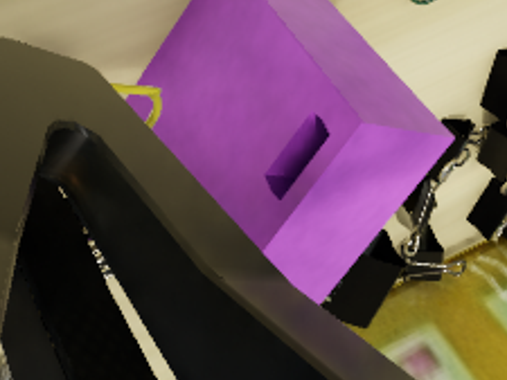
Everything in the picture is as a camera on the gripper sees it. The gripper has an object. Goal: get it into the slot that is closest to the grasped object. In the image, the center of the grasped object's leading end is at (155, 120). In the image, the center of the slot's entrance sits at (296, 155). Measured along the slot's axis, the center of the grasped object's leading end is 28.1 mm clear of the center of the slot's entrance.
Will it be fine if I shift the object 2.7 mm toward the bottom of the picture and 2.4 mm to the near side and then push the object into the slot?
No. Swing the object's rear end 4° toward the top of the picture and 6° to the far side, pivoting on its leading end. Roll it 3° clockwise, as seen from its rear end. Then make that move, and guide it straight in.
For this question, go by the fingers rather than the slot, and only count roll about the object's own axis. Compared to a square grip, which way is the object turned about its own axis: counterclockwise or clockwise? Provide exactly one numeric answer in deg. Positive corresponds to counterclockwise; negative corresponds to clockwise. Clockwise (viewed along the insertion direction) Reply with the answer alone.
+3
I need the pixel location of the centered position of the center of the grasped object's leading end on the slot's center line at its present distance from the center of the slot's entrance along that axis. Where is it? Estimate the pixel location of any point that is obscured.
(163, 141)
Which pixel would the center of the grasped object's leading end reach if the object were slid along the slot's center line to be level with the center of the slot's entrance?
(286, 137)
